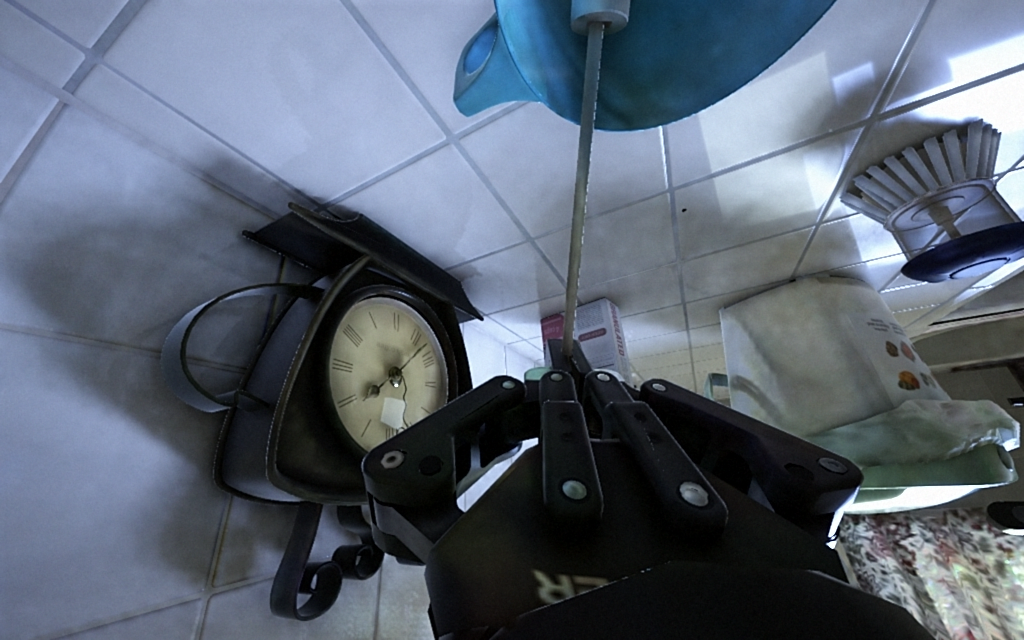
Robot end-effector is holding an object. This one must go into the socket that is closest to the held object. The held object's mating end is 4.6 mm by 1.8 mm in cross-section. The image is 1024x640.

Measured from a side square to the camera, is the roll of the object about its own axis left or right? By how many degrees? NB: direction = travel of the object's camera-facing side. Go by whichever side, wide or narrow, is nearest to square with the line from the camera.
Can't tell exactly from this view: somewhere between 19.0 degrees left and 14.0 degrees right. I'd look again from closer, or from another side.
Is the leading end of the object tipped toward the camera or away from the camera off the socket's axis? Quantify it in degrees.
Away, 1.3 degrees
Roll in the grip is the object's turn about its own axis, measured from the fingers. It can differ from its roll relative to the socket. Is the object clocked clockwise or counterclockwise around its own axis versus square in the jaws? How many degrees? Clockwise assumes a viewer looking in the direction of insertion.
Can't tell exactly from this view: probably between 8.0 degrees counterclockwise and 40.0 degrees counterclockwise. I'd look again from closer, or from another side.
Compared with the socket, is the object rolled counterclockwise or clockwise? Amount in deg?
Unclear from this view: somewhere between 7.0 degrees counterclockwise and 40.0 degrees counterclockwise. I'd look again from closer, or from another side.
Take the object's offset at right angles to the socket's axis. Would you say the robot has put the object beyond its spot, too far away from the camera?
No
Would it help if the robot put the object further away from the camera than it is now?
Yes
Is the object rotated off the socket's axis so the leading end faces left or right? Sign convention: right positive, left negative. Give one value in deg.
0.3
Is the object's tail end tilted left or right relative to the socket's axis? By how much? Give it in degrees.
Left, 0.3 degrees
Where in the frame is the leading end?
[596, 23]
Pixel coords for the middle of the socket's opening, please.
[598, 24]
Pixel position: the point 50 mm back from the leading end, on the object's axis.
[581, 186]
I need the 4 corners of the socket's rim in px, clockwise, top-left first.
[587, 20], [612, 21], [608, 28], [584, 27]
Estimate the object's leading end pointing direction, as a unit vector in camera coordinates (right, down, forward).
[0.03, -0.94, -0.33]
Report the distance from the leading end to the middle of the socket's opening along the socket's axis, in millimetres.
1 mm
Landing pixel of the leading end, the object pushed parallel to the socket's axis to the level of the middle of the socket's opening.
[597, 19]
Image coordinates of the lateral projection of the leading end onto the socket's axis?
[598, 29]
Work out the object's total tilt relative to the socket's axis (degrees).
1.4 degrees
